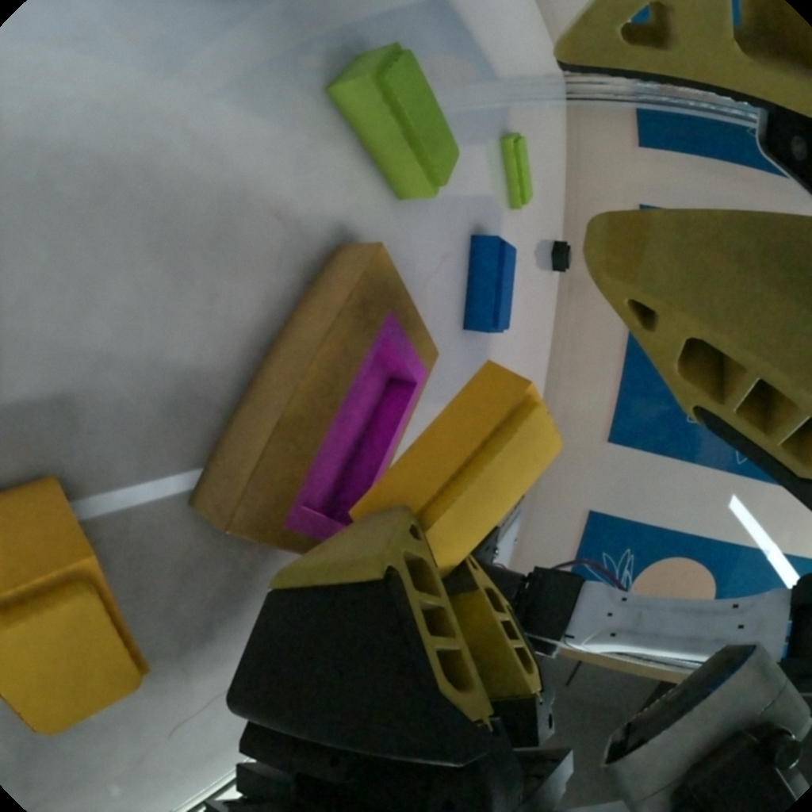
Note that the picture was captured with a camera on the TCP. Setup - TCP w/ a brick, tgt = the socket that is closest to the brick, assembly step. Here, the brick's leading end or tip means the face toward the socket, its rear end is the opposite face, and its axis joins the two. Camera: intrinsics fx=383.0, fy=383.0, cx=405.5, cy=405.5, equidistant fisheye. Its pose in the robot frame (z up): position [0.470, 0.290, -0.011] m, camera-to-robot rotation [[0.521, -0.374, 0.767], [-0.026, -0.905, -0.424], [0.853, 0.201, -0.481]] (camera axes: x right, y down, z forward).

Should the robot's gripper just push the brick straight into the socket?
Not yet. Swing the brick's rear end 19.4 deg toward the top of the picture and 22.2 deg further from the camera, pivoting on its leading end. Then push it straight in.
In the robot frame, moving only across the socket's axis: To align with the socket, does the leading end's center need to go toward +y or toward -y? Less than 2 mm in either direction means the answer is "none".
none
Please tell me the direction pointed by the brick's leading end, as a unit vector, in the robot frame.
[0.48, 0.06, -0.87]
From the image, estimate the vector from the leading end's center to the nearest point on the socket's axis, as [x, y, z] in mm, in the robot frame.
[0.0, 0.4, 0.0]
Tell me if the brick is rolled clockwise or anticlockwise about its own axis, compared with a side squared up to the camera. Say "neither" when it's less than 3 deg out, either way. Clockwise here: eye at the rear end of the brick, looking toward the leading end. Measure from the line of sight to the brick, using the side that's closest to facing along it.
neither
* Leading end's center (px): [443, 459]
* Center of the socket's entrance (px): [367, 435]
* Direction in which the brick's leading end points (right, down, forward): [-0.49, -0.41, 0.76]
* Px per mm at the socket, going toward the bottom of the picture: 2.7
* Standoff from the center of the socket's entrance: 3.09 cm
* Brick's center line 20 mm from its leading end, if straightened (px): [501, 475]
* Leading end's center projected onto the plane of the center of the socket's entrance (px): [367, 436]
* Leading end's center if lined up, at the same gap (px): [443, 458]
